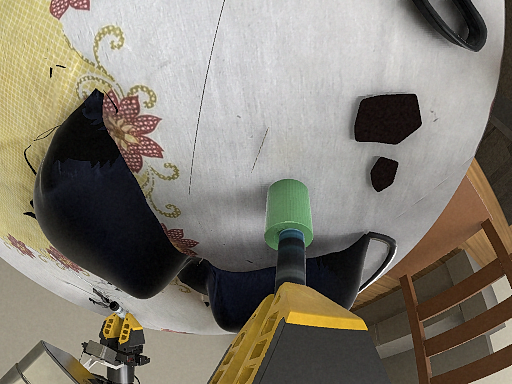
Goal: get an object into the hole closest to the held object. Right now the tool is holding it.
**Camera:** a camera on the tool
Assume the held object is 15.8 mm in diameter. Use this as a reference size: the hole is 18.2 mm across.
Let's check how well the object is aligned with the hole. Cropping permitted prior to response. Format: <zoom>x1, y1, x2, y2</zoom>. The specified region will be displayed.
<zoom>240, 190, 350, 300</zoom>
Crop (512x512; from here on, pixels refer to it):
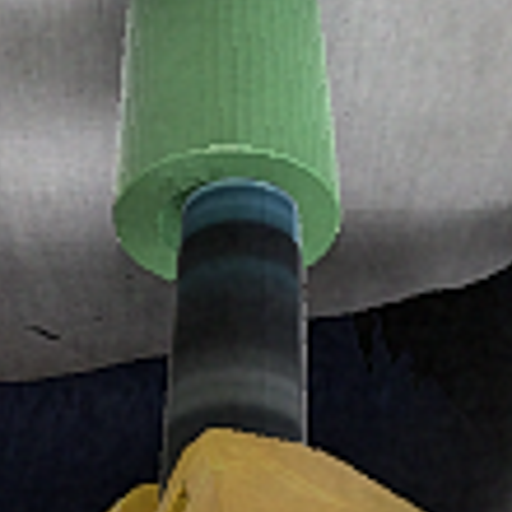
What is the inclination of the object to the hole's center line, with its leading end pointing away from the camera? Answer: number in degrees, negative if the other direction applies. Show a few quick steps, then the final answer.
If it were straight, the object would be seen about 52° from end-on
It's seen about 52° from end-on
Its rear end leans 52 - 52 = 0°
=> 0
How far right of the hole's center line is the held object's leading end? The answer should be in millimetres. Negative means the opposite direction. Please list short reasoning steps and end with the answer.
Leading end at [240, 214], hole at [226, 225]
Gap along the axis ≈ 2.2 mm
Pushed straight in, it lands at [240, 201]
Its miss has a component of 13.5 px right
Scale that way ≈ 7.72 px/mm
Offset = 13.5 / 7.72 = 1.7 mm
=> 1.7
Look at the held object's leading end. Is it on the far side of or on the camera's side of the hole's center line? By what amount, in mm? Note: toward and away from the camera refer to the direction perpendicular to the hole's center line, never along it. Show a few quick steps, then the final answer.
Leading end at [240, 214], hole at [226, 225]
Gap along the axis ≈ 2.2 mm
Pushed straight in, it lands at [240, 201]
Its miss has a component of 23.7 px towards the camera
Scale that way ≈ 4.79 px/mm
Offset = 23.7 / 4.79 = 4.9 mm
=> 4.9 mm to the camera's side
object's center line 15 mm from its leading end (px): [238, 313]
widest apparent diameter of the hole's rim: 139 px
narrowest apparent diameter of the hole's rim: 84 px
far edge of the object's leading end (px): [240, 249]
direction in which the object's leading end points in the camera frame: [0.10, -0.67, 0.73]
